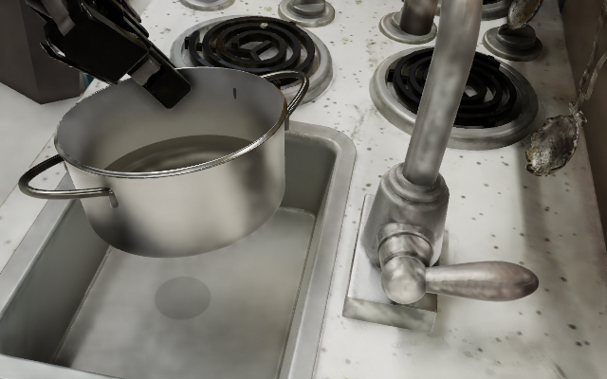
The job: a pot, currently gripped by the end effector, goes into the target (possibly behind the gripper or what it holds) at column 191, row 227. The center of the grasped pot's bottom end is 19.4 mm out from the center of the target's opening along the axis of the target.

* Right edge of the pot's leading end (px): (275, 192)
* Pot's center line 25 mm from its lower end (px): (182, 170)
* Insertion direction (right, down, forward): [-0.08, 0.74, 0.66]
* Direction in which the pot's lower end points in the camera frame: [0.08, 0.84, 0.54]
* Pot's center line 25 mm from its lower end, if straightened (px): (188, 173)
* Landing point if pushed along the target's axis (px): (190, 227)
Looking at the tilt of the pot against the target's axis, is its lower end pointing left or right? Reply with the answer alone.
Right
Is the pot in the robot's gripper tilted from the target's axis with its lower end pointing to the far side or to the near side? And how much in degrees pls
10° to the near side
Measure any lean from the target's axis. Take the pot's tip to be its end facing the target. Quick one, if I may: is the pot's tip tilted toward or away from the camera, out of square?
Toward
